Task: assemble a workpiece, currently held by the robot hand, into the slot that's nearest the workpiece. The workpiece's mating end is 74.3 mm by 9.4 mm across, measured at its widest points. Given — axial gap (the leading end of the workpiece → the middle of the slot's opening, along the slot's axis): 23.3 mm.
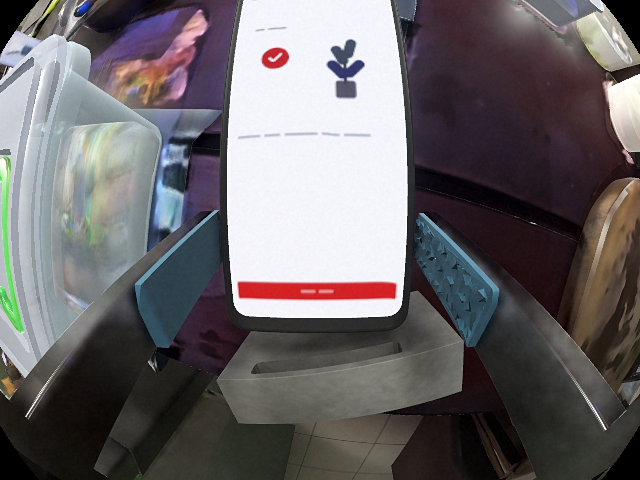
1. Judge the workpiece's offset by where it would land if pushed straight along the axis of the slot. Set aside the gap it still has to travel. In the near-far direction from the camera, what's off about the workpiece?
It's too near the camera.

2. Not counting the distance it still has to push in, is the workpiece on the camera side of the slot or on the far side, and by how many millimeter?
On the camera side, 11.7 mm.

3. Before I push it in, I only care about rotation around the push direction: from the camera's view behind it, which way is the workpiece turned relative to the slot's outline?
Counterclockwise

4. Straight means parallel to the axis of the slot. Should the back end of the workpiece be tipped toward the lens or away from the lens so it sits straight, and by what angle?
Away from the lens, 4°

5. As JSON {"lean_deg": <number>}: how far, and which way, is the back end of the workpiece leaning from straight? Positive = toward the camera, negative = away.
{"lean_deg": 4}

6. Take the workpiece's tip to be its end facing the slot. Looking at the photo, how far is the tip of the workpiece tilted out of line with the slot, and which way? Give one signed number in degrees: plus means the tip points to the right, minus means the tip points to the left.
-12°

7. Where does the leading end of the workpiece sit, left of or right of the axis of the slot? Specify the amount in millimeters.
Right, 0.8 mm
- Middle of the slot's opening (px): [324, 360]
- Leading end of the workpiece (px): [317, 329]
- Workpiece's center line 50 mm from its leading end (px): [316, 207]
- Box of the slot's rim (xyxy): [249, 340, 403, 374]
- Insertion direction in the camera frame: [0.22, 0.97, 0.10]
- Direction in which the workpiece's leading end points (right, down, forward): [0.00, 0.99, 0.14]
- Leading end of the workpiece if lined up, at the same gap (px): [313, 319]
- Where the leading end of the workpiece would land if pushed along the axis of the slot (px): [329, 373]
